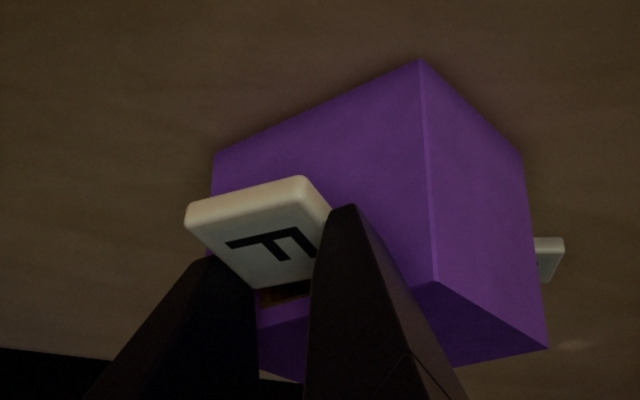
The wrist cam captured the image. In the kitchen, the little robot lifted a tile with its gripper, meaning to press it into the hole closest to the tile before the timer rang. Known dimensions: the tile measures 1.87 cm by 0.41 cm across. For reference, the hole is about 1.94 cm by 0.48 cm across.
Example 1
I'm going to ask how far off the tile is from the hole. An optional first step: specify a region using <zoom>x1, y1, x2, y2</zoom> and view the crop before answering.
<zoom>200, 140, 450, 390</zoom>
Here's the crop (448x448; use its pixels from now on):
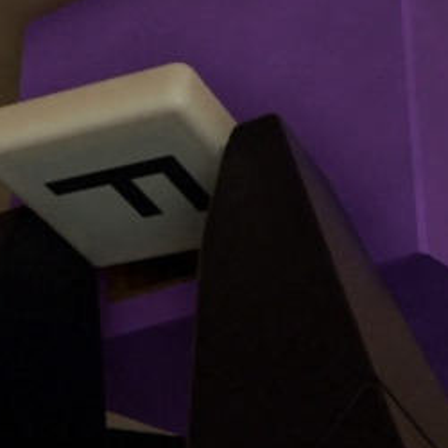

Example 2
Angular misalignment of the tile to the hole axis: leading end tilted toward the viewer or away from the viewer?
away

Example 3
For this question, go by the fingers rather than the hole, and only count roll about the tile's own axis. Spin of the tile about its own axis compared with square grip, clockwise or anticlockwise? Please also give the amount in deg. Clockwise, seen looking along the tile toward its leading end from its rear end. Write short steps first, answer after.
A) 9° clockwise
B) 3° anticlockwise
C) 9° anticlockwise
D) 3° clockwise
Across its leading end, its midline runs from (96, 252) to (297, 212)
Square in the fingers, that would run from (95, 266) to (297, 198)
So it's rolled about 9° clockwise
Answer: A

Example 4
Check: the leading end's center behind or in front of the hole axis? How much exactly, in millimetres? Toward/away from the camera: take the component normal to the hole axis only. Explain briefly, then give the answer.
Leading end at (193, 233), hole at (213, 240)
Gap along the axis ≈ 2.9 mm
Pushed straight in, it lands at (215, 244)
Its miss has a component of 3.7 px toward the viewer
Scale that way ≈ 8.67 px/mm
Offset = 3.7 / 8.67 = 0.4 mm
Answer: 0.4 mm in front

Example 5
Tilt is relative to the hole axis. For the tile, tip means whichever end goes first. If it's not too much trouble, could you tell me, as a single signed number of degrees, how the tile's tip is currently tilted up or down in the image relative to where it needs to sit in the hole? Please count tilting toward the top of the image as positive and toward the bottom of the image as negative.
-13°

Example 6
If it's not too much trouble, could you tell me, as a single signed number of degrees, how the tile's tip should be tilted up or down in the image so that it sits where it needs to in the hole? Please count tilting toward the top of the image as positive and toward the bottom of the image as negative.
+13°

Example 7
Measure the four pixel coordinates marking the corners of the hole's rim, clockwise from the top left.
(126, 242), (308, 183), (309, 239), (124, 294)

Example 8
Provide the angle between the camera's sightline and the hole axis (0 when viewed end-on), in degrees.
44

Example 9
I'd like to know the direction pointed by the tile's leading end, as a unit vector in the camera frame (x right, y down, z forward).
[0.46, 0.56, 0.69]

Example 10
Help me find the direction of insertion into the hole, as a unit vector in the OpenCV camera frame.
[0.62, 0.38, 0.69]

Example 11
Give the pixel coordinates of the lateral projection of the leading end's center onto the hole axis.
(190, 229)
